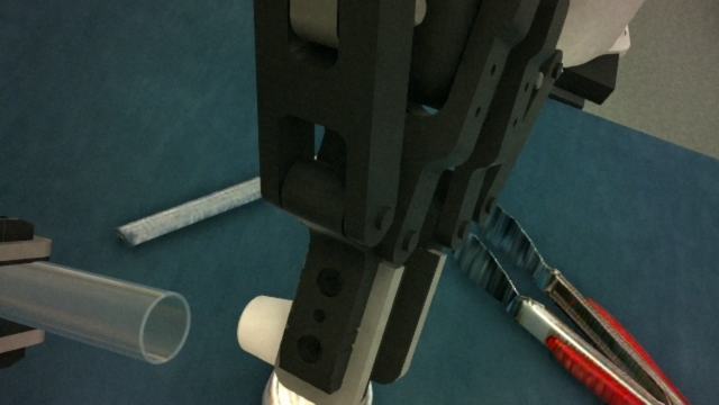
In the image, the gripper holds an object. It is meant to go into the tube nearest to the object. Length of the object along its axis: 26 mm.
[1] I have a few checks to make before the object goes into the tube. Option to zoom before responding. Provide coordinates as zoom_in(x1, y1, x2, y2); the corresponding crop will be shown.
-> zoom_in(100, 190, 310, 400)
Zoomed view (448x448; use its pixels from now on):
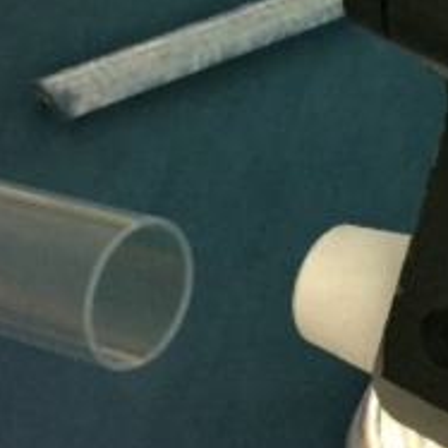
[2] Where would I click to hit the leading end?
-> [327, 281]
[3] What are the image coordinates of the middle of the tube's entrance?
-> [143, 294]
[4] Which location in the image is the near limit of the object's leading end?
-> [295, 272]
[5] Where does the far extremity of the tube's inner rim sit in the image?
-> [185, 304]
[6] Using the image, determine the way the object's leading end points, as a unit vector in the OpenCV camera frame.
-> [-0.88, -0.20, 0.43]
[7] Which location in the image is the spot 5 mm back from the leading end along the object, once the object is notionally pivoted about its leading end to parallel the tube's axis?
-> [359, 289]
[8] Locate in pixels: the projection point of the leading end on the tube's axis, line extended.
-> [324, 343]
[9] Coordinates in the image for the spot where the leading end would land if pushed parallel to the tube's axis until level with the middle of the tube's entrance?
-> [145, 236]
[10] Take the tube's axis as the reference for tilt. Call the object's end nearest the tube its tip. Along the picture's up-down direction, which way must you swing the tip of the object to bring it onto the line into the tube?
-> Downward
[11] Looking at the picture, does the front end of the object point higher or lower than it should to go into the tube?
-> higher
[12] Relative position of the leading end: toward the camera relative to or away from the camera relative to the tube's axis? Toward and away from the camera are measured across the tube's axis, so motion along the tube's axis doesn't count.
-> toward
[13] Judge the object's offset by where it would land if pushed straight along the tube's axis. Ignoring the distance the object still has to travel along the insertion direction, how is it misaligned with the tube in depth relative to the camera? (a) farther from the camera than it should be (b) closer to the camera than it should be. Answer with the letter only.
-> b
